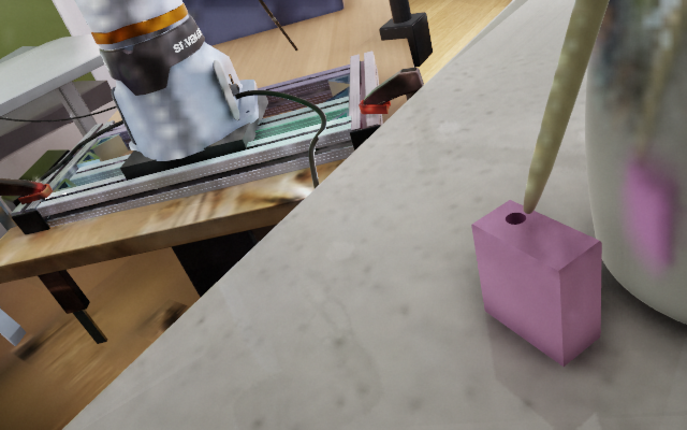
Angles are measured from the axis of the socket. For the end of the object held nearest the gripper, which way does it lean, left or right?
right
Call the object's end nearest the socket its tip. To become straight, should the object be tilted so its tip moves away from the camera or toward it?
It should be tilted so its tip moves toward the camera.
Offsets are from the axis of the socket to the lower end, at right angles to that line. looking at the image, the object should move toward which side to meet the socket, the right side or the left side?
the left side
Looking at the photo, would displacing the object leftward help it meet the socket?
Yes
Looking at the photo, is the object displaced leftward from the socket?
No
